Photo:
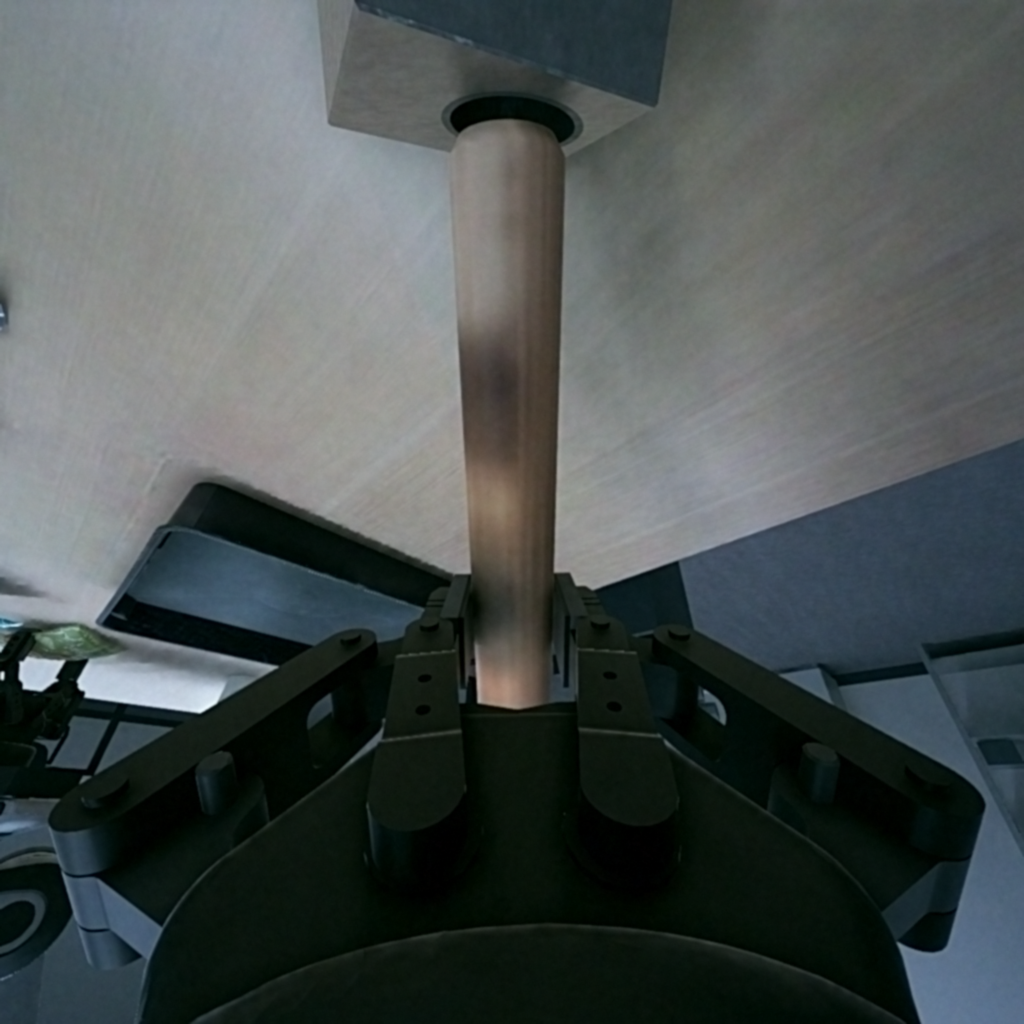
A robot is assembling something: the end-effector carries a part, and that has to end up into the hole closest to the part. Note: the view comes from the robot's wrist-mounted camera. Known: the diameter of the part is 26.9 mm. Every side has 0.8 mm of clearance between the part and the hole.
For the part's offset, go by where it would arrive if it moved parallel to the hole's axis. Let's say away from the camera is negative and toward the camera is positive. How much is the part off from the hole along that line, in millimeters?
+3 mm

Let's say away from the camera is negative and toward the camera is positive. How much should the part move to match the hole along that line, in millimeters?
-3 mm

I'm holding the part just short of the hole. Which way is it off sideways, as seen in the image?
Left.

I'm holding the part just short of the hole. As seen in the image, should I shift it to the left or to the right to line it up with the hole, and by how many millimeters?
To the right, 1 mm

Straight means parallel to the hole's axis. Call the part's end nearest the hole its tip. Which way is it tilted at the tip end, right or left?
left
